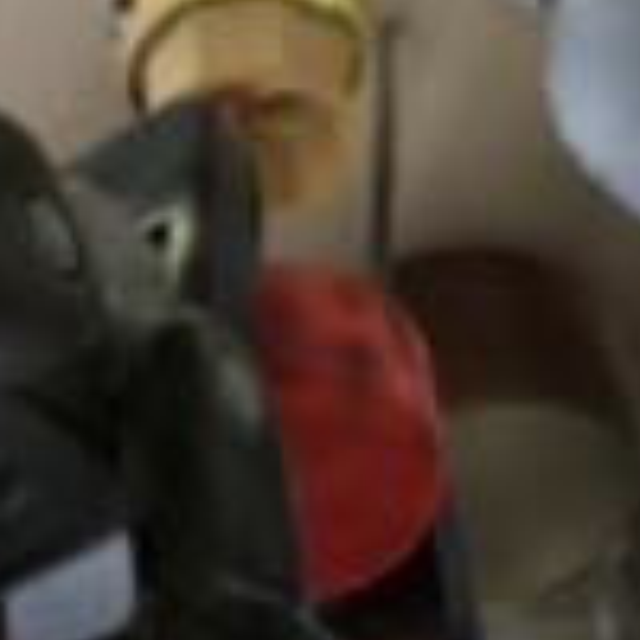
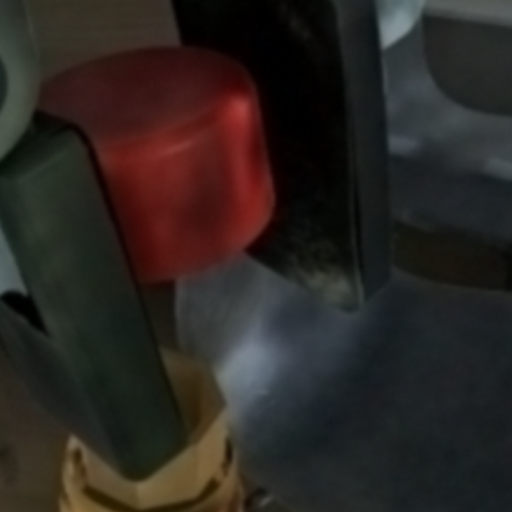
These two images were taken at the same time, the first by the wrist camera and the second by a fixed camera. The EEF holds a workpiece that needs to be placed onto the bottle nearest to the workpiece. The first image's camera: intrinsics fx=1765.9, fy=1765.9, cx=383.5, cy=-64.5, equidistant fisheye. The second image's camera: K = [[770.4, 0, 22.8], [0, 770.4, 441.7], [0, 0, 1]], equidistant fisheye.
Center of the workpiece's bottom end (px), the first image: (275,383)
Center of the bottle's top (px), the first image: (254,148)
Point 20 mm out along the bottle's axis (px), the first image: (270,306)
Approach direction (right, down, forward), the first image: [-0.12, -0.56, 0.82]
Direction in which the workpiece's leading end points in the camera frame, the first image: [-0.11, -0.42, 0.90]
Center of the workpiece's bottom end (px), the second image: (155,210)
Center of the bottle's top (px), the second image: (148,397)
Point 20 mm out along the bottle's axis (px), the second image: (138,265)
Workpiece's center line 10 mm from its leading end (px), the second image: (132,126)
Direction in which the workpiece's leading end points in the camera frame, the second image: [0.32, 0.64, 0.71]
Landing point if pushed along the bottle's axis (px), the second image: (165,396)
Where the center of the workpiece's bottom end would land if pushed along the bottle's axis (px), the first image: (254,166)
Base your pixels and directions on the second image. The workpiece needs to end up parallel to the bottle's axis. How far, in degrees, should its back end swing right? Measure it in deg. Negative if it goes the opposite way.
9
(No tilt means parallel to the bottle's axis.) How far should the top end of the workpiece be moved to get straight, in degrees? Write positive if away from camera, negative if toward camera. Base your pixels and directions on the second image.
+2°
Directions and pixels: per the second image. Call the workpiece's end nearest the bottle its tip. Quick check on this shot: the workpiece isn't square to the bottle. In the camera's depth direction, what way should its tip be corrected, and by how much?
Toward the camera, 2°
